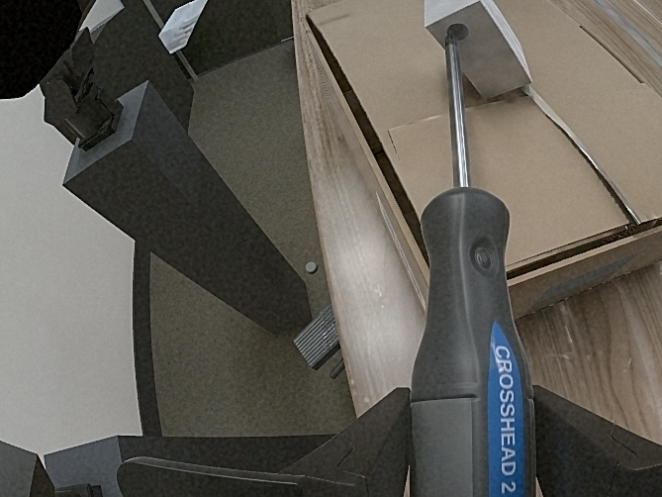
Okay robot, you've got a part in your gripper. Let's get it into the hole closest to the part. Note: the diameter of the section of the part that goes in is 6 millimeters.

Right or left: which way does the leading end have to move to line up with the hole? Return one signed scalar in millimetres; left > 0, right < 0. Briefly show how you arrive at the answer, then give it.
Leading end at [450, 34], hole at [457, 31]
Gap along the axis ≈ 3.0 mm
Pushed straight in, it lands at [449, 32]
Its miss has a component of 7.8 px left
Scale that way ≈ 2.09 px/mm
Offset = 7.8 / 2.09 = 3.7 mm
Answer: -3.7
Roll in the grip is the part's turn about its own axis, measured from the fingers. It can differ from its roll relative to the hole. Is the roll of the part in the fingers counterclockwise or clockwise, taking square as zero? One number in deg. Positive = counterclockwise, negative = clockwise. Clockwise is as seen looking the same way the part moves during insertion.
+22
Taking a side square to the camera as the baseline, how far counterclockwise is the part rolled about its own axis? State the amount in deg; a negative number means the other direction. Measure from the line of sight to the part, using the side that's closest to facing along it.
+15
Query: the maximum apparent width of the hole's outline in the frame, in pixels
22
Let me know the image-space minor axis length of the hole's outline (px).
17
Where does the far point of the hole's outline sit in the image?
[458, 40]
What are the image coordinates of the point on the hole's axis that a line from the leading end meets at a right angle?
[458, 34]
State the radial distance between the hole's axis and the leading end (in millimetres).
3.7
